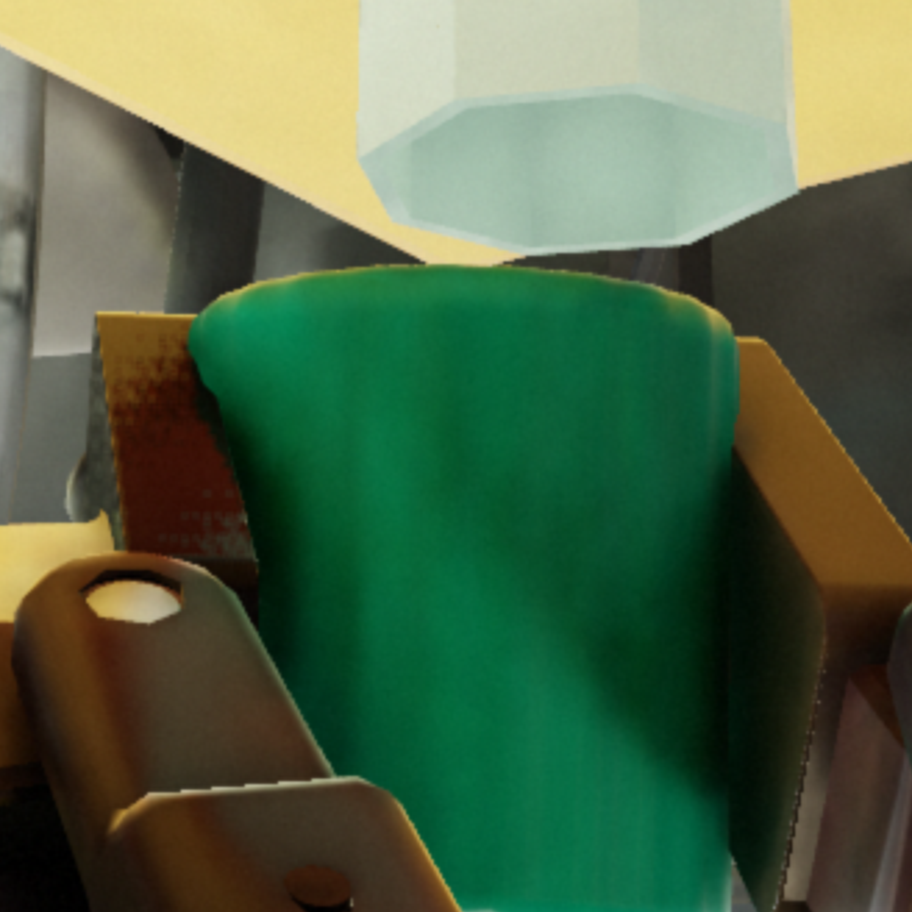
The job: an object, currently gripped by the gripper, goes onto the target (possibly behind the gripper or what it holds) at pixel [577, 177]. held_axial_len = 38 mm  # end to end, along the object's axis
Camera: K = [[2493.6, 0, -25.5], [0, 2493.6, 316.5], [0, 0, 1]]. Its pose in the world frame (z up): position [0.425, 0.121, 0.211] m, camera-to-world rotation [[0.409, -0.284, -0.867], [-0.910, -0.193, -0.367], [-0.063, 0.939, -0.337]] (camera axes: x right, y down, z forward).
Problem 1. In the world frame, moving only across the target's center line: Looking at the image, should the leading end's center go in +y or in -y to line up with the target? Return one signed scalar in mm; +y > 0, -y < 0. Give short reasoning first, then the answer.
Move right ≈ 7.7 mm, along [0.59, -0.81, 0.00]
Move away from the camera ≈ 2.4 mm, along [-0.81, -0.59, 0.00]
y: 7.7 × -0.81 + 2.4 × -0.59 = -7.7 mm
Answer: -7.7
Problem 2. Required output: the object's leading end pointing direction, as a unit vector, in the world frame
[0.12, 0.06, -0.99]
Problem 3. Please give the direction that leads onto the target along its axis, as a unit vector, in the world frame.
[0.00, 0.00, -1.00]
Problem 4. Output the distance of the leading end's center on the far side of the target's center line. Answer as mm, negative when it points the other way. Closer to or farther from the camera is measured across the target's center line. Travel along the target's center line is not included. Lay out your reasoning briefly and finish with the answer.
Leading end at [458, 320], target at [577, 177]
Gap along the axis ≈ 10.8 mm
Pushed straight on, it lands at [458, 166]
Its miss has a component of 14.1 px toward the camera
Scale that way ≈ 6.0 px/mm
Offset = 14.1 / 6.0 = 2.4 mm
Answer: -2.4
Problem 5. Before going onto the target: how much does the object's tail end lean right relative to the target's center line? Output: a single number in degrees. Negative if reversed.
-1
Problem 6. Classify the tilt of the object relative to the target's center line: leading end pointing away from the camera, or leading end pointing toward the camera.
Toward
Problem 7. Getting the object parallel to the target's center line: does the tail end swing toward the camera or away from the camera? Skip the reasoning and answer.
Toward
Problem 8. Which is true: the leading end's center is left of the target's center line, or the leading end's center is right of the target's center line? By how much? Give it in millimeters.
7.7 mm left
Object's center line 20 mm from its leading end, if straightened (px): [459, 625]
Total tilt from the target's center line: 8°
